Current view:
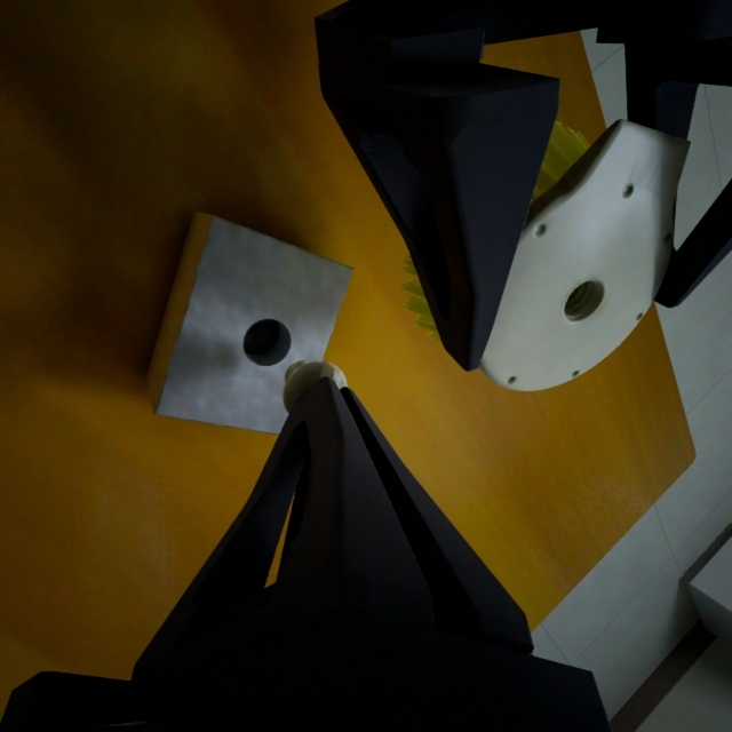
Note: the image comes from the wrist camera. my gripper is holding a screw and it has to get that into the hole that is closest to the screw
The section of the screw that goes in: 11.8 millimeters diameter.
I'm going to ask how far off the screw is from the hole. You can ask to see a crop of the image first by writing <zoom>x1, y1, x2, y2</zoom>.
<zoom>230, 290, 360, 420</zoom>
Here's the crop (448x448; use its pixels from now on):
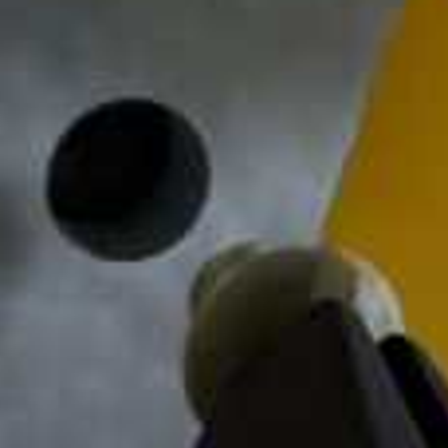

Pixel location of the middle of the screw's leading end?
x=244, y=294

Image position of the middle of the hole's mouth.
x=129, y=181

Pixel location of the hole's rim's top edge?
x=124, y=98

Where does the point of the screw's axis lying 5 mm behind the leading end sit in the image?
x=261, y=314

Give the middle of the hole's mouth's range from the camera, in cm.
18.0 cm

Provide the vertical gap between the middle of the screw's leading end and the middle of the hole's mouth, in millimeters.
18.8

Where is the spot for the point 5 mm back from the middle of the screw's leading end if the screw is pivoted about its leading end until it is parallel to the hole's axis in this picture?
x=262, y=312

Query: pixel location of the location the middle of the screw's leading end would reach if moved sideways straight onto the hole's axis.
x=185, y=234

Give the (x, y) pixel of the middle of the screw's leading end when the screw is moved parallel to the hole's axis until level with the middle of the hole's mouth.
x=184, y=237

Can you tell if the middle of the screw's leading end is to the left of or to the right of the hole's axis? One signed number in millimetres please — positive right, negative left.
5.4

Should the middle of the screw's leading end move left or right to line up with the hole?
Left

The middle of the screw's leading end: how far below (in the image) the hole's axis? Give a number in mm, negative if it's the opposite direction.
6.7

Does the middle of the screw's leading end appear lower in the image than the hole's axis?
Yes
